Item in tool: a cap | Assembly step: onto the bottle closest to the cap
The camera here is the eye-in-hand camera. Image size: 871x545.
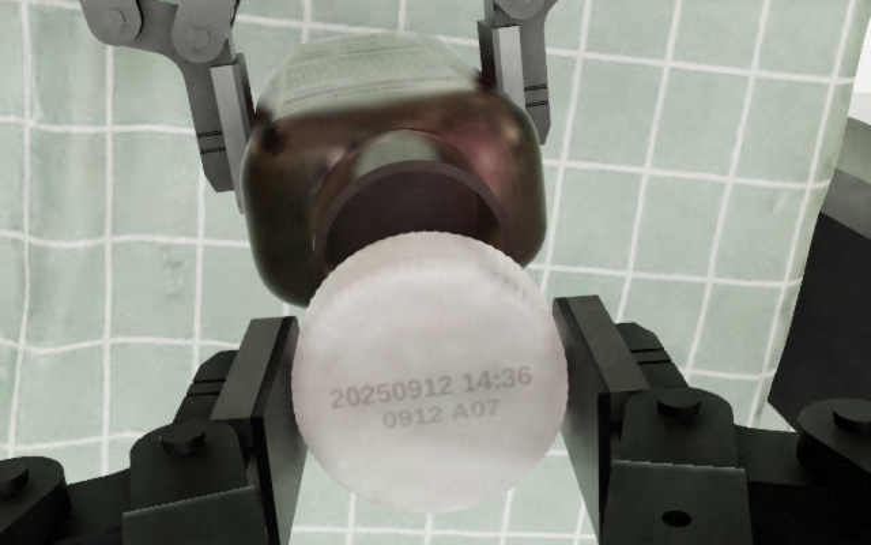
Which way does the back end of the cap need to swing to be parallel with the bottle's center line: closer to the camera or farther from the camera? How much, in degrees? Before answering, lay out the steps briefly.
Leading end at (428, 354)
10 mm back along its center line: (429, 381)
If it were straight, that would be at (435, 382)
The difference has a component of 2.3 px closer to the camera
At about 5.96 px/mm, that's 2.3 / 5.96 = 0.4 mm
Its back end leans asin(0.4 / 10) = 2° that way, so its leading end points farther from the camera
=> 2 degrees farther
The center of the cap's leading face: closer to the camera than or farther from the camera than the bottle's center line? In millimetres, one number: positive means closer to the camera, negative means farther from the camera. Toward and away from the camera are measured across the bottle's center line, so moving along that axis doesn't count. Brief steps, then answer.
Leading end at (428, 354), bottle at (415, 259)
Gap along the axis ≈ 14.3 mm
Pushed straight on, it lands at (418, 320)
Its miss has a component of 60.0 px farther from the camera
Scale that way ≈ 5.41 px/mm
Offset = 60.0 / 5.41 = 11.1 mm
=> -11.1
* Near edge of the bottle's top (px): (386, 163)
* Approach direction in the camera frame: [-0.12, -0.33, 0.93]
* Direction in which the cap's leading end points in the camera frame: [-0.03, -0.32, 0.95]
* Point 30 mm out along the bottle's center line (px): (436, 327)
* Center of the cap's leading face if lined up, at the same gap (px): (424, 288)
